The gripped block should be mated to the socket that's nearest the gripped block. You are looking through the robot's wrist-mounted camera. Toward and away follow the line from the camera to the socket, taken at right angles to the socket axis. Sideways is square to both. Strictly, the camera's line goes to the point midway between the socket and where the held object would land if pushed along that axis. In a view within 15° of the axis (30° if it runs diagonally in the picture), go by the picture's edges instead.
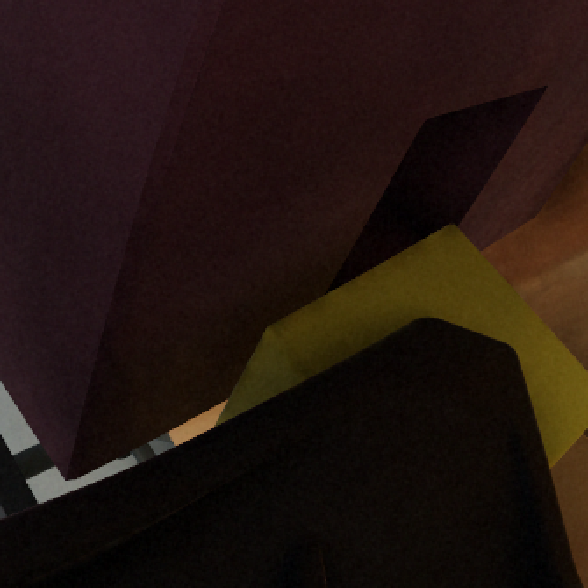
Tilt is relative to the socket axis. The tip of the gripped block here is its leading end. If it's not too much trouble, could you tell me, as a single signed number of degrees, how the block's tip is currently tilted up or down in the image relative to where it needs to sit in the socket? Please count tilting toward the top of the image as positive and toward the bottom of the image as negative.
+5°

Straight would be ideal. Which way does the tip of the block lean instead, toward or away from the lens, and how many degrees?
Toward the lens, 2°

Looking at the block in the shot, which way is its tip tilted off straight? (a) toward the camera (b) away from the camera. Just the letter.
a

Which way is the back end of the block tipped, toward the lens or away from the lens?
Away from the lens

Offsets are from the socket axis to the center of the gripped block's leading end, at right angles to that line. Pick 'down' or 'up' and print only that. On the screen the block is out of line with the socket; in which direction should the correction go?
up

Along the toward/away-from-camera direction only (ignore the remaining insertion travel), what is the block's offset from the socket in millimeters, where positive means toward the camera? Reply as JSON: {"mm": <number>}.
{"mm": 5.7}

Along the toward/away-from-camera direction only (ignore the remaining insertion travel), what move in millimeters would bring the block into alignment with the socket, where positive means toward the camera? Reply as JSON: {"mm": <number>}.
{"mm": -5.7}

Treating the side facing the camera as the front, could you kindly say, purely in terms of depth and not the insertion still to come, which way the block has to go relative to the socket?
Toward the back
